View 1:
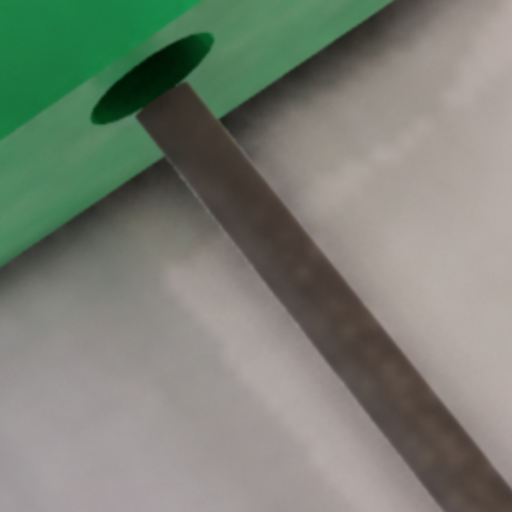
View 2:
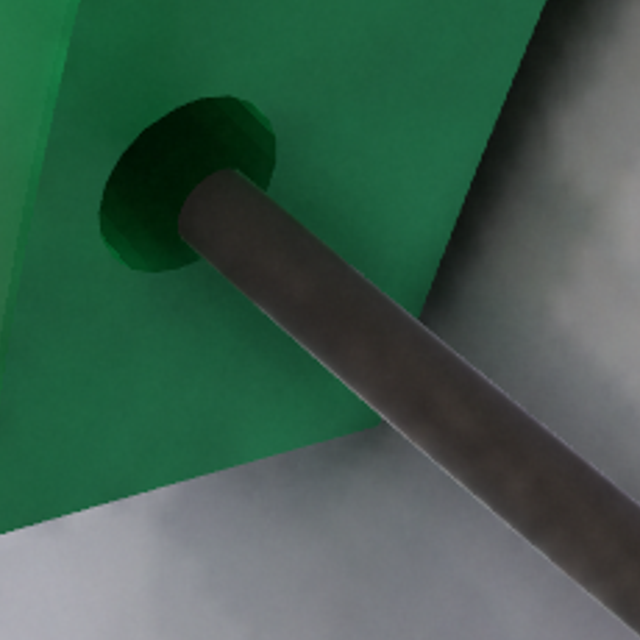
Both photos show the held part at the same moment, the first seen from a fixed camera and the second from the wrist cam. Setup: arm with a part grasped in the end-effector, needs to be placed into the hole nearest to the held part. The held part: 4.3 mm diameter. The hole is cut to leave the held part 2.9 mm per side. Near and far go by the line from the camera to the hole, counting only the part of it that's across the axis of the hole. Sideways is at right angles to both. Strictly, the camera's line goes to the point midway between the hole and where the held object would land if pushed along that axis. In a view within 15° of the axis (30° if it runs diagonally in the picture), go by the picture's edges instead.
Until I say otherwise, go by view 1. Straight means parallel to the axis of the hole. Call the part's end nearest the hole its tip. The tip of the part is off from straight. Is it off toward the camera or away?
toward
